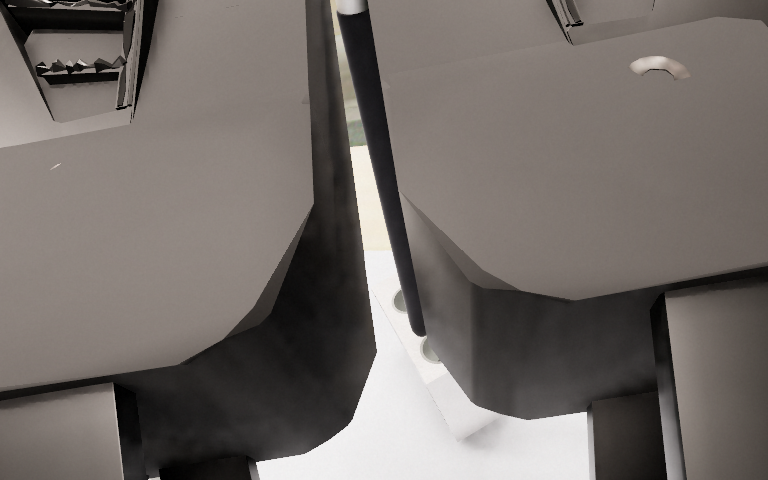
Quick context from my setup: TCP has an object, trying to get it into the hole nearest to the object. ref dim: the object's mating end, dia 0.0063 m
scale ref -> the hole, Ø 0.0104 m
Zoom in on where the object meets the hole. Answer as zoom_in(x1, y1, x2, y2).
zoom_in(370, 290, 470, 390)
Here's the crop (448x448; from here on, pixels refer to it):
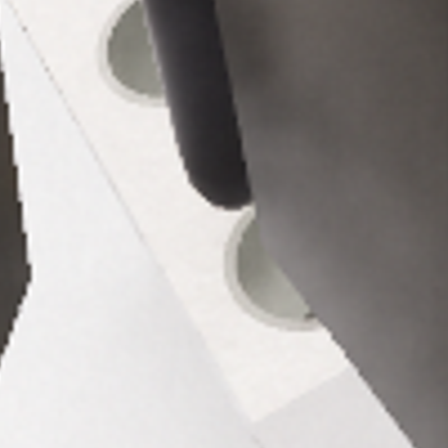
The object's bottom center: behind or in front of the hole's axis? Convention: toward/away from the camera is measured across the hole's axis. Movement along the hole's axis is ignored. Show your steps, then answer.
Bottom at (234, 193), hole at (311, 251)
Gap along the axis ≈ 2.8 mm
Pushed straight in, it lands at (246, 217)
Its miss has a component of 59.3 px away from the viewer
Scale that way ≈ 12.27 px/mm
Offset = 59.3 / 12.27 = 4.8 mm
=> Behind
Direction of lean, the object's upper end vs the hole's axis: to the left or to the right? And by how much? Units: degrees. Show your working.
Bottom at (234, 193)
10 mm back along its center line: (215, 102)
If it were straight, that would be at (190, 105)
The difference has a component of 24.1 px to the right
At about 15.72 px/mm, that's 24.1 / 15.72 = 1.5 mm
Its upper end leans asin(1.5 / 10) = 9° that way, so its bottom points to the left
=> 9° right
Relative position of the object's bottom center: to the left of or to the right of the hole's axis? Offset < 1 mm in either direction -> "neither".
Left
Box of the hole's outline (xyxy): [235, 184, 388, 320]
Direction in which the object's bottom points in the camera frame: [0.16, 0.69, 0.70]
